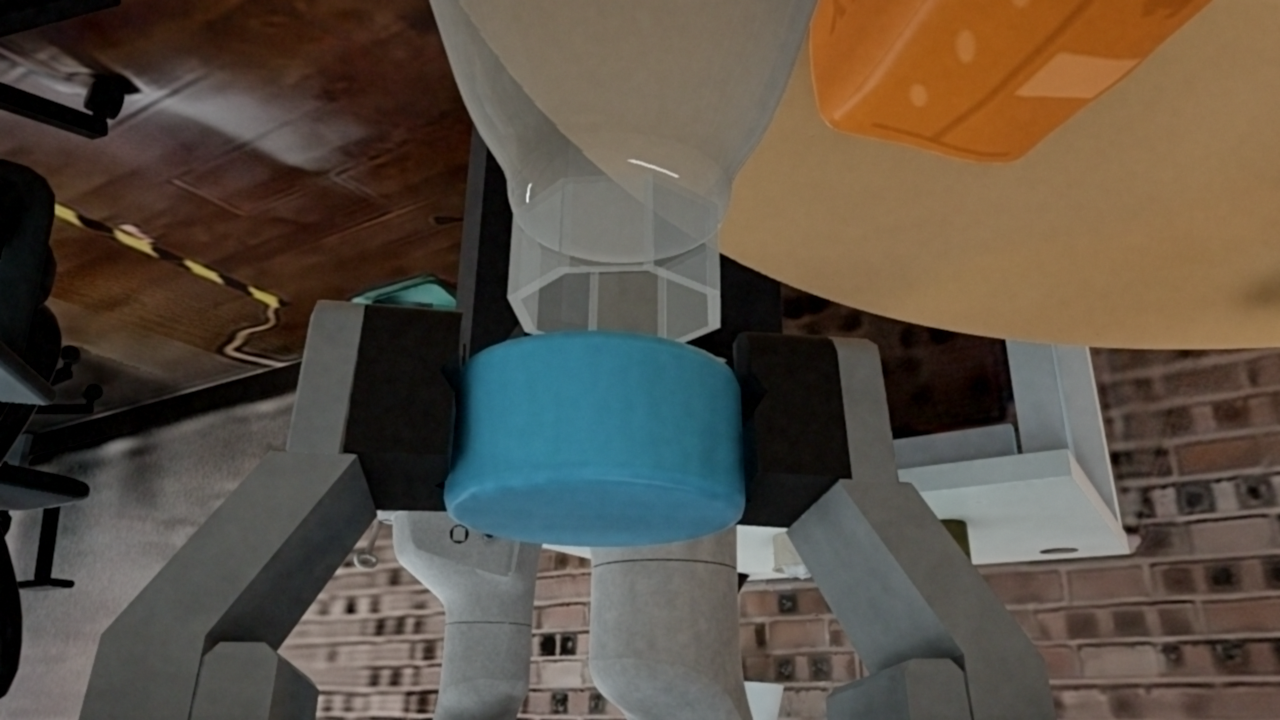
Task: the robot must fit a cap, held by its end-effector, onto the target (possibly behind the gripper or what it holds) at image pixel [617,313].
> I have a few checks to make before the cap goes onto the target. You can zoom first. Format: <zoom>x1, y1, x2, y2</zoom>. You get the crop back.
<zoom>350, 150, 790, 590</zoom>
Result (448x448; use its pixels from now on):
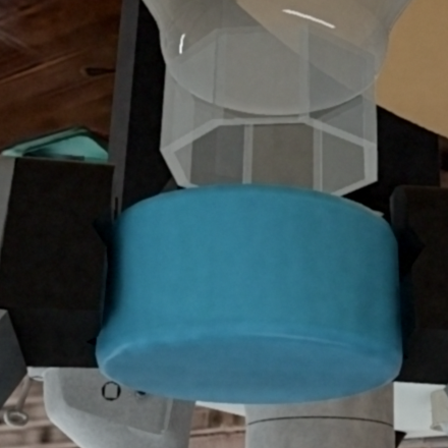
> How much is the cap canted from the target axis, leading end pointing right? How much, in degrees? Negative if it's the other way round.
0
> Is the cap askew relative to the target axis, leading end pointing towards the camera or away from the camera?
away
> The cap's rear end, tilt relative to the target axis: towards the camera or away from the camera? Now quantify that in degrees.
towards, 2 degrees
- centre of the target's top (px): (272, 165)
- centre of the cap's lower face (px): (253, 239)
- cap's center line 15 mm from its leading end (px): (249, 377)
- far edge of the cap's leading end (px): (253, 284)
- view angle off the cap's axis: 69 degrees
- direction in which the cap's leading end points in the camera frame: [0.00, -0.92, 0.39]
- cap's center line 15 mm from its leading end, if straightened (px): (248, 377)
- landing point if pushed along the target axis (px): (255, 156)
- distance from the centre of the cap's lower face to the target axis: 3 mm
